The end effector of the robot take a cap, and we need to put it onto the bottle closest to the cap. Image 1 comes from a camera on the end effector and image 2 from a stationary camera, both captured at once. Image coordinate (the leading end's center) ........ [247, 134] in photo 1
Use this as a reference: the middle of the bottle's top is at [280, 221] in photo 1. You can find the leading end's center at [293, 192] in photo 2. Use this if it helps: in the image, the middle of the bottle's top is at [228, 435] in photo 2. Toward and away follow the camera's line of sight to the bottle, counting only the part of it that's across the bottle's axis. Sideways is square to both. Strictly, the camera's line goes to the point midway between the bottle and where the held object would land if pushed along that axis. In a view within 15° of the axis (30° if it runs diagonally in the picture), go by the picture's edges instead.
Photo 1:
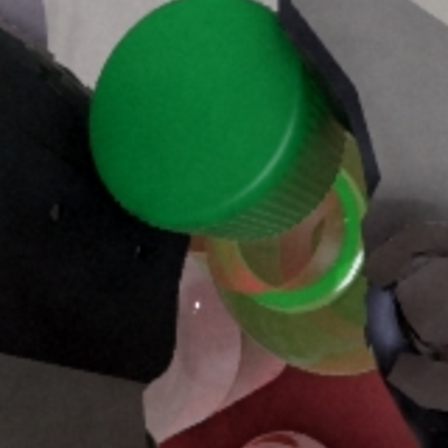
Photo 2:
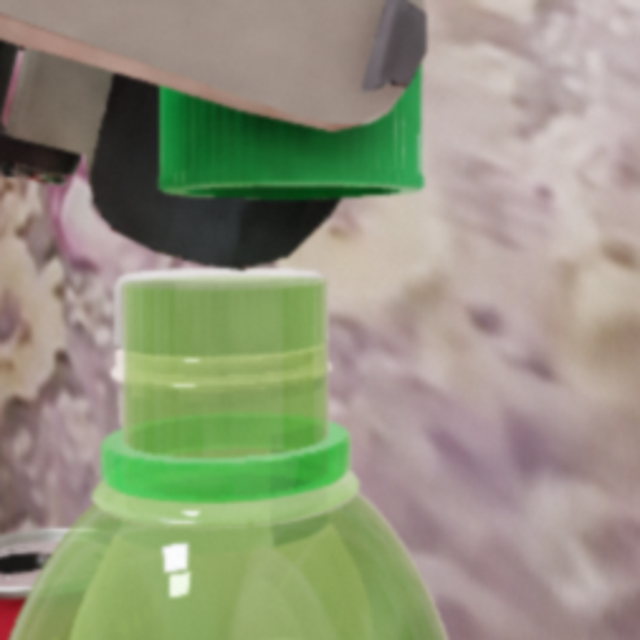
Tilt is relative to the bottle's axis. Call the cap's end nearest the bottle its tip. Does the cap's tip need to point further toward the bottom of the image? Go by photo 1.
Yes
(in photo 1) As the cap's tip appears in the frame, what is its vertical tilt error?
Tip tilted up
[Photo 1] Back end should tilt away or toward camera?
toward
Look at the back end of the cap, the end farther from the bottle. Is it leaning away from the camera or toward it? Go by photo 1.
Away
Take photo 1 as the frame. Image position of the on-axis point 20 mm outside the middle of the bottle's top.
[249, 209]
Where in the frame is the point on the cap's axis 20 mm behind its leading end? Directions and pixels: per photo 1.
[187, 97]
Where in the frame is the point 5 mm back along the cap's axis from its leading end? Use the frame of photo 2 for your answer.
[293, 150]
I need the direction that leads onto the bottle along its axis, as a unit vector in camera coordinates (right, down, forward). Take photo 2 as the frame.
[0.00, 1.00, 0.04]
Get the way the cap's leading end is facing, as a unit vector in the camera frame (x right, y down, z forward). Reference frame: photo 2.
[0.01, 1.00, -0.01]
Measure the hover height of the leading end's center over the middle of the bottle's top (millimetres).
30.4 mm
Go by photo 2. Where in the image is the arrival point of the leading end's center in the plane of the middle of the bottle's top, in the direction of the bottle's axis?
[295, 444]
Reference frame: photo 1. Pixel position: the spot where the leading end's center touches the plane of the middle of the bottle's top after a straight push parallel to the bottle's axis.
[294, 170]
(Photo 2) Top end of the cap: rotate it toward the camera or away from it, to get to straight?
Toward
